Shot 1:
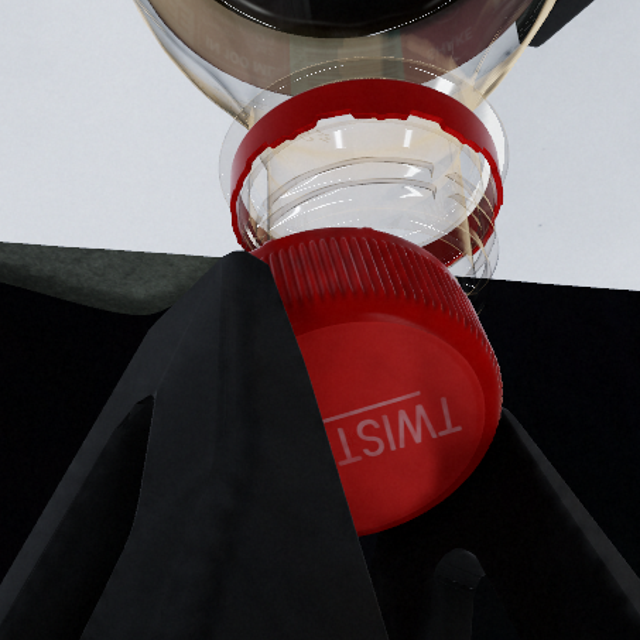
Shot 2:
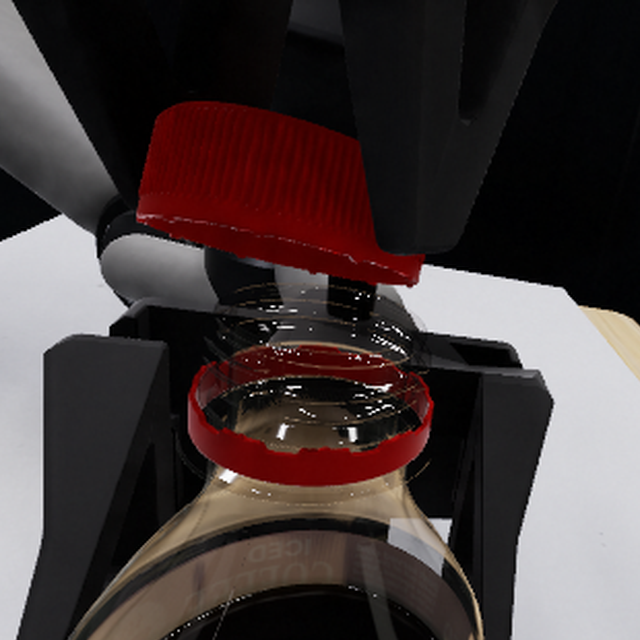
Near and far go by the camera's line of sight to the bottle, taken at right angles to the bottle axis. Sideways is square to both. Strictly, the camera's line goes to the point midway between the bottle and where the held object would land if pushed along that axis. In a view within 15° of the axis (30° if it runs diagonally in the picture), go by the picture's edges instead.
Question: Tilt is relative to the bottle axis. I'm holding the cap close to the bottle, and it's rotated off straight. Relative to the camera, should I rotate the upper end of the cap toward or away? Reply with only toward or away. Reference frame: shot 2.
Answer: toward
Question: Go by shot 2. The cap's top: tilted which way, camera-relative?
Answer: Away from the camera.
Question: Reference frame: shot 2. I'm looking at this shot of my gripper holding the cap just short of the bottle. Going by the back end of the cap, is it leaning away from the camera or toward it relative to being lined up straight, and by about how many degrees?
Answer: Away from the camera, 23°
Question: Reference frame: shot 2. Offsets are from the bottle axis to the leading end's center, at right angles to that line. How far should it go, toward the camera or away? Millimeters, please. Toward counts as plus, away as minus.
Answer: -0.7 mm
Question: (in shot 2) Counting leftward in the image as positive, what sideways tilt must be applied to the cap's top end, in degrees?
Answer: 5°
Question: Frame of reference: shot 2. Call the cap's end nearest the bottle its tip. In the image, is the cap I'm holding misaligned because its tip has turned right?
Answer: No
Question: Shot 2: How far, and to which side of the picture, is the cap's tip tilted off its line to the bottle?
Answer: 5° to the left
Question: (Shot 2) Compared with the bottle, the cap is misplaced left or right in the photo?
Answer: Left
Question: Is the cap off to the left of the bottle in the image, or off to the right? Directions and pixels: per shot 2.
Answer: It's off to the left.
